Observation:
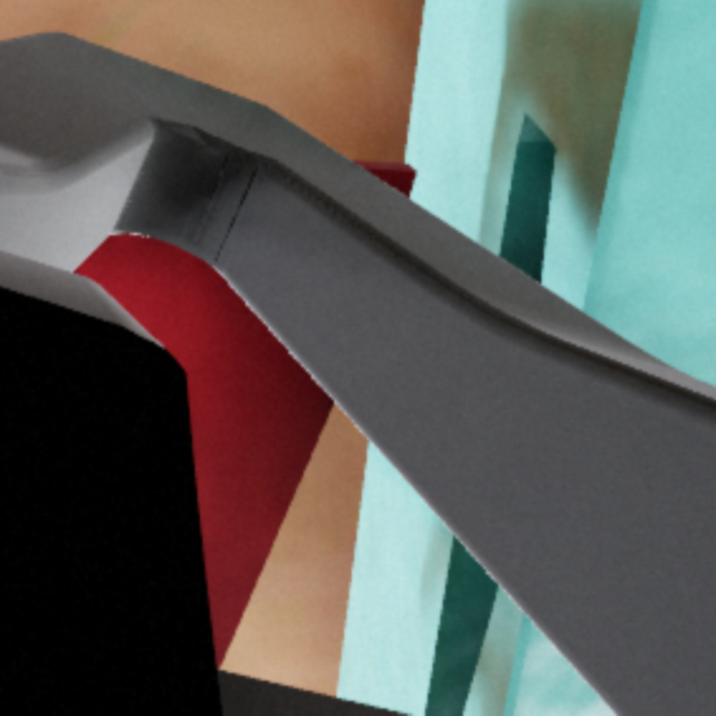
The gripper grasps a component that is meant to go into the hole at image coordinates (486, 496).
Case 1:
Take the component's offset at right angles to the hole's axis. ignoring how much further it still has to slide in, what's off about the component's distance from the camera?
it's too far
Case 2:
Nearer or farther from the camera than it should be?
farther
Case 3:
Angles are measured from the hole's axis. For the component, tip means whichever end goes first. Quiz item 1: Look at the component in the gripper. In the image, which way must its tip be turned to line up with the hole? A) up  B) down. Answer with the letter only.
A
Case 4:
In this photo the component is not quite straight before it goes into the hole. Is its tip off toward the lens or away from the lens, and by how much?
Away from the lens, 12.9°
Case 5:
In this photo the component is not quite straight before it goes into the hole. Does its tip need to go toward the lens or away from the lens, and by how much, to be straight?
Toward the lens, 12.9°
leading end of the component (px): (309, 462)
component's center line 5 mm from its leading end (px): (236, 452)
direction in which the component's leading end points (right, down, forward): [0.89, 0.19, 0.41]
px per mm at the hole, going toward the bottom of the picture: 17.0
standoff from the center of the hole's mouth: 9.2 mm
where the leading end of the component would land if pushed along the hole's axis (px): (450, 454)
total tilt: 16.3°
